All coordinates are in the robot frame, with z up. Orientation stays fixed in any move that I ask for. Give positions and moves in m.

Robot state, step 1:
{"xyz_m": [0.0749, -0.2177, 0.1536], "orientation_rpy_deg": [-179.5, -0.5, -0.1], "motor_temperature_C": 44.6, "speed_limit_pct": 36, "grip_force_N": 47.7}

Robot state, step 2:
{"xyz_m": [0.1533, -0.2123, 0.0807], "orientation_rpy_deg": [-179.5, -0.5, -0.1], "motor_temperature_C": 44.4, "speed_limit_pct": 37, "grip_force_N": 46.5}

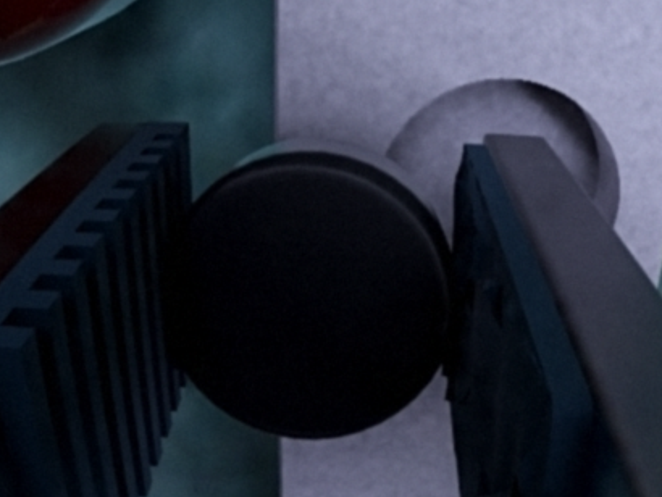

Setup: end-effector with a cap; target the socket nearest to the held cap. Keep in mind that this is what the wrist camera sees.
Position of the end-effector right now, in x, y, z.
[0.1533, -0.2123, 0.0807]
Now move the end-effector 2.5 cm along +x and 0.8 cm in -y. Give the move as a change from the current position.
[0.0250, -0.0080, 0.0000]
